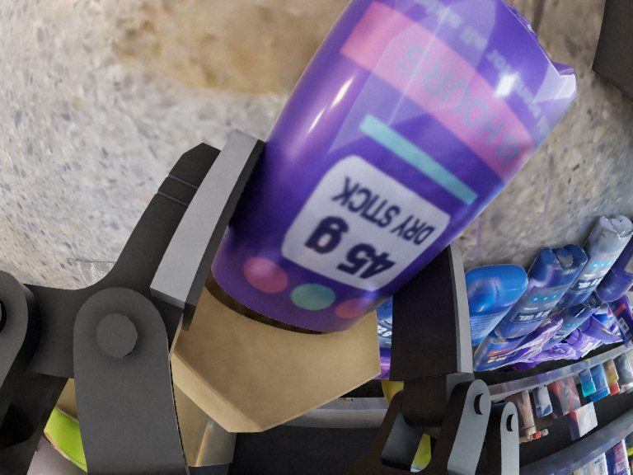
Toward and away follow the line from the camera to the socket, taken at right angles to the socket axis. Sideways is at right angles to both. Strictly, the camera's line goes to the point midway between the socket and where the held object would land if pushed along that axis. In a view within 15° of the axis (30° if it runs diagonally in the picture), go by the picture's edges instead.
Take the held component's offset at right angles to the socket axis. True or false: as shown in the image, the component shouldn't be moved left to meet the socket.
False
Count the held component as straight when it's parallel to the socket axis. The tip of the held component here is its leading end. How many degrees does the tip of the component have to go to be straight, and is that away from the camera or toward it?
5.1°, away from the camera
